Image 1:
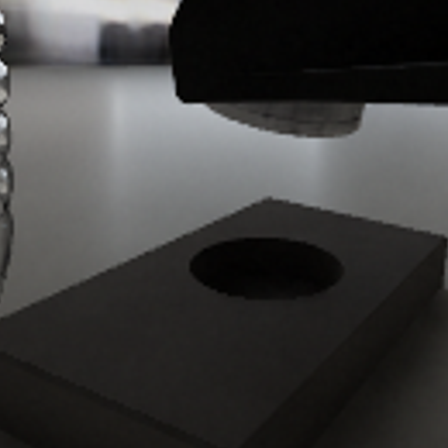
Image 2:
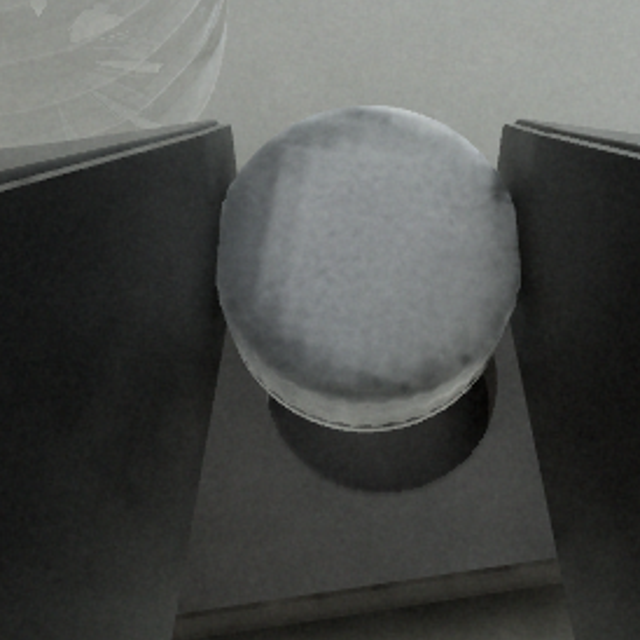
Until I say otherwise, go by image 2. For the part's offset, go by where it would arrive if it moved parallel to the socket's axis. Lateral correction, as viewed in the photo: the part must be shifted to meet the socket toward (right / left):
Right
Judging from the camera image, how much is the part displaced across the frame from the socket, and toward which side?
2.4 mm toward the left
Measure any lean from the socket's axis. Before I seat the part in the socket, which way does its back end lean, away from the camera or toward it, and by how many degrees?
Toward the camera, by 11 degrees.
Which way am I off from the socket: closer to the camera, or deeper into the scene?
Closer to the camera.
